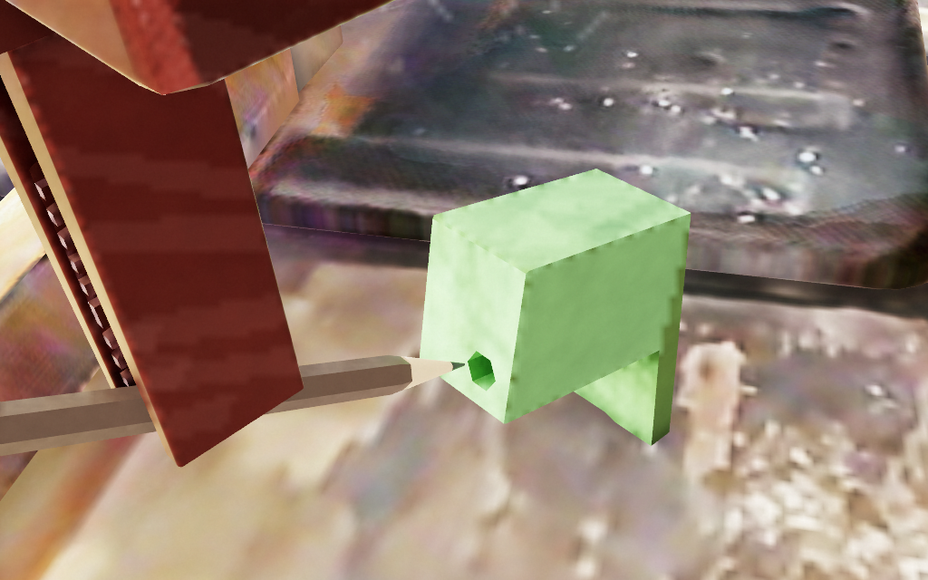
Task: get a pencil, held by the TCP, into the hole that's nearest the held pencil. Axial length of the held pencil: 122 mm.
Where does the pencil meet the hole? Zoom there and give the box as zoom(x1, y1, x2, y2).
zoom(370, 290, 540, 460)
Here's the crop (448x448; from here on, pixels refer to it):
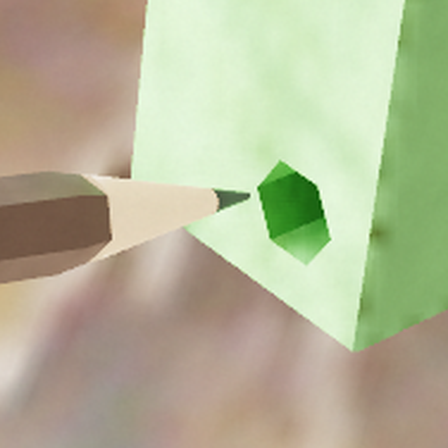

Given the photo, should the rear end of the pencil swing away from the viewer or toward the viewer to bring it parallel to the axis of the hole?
away

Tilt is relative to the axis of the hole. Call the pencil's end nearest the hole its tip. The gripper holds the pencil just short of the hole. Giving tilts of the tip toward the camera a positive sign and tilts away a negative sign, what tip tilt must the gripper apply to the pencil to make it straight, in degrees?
+9°

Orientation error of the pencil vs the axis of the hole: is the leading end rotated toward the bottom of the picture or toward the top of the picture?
down

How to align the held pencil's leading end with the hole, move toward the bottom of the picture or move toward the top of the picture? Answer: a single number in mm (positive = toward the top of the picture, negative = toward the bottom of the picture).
-2.5
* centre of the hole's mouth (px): (293, 213)
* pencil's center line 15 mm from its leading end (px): (95, 217)
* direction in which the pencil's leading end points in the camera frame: [0.71, -0.05, 0.70]
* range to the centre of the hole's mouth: 20.2 cm
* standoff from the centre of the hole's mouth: 3.3 mm
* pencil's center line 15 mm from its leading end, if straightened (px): (89, 261)
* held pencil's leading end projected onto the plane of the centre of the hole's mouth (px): (280, 182)
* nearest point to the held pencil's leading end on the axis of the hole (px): (260, 227)
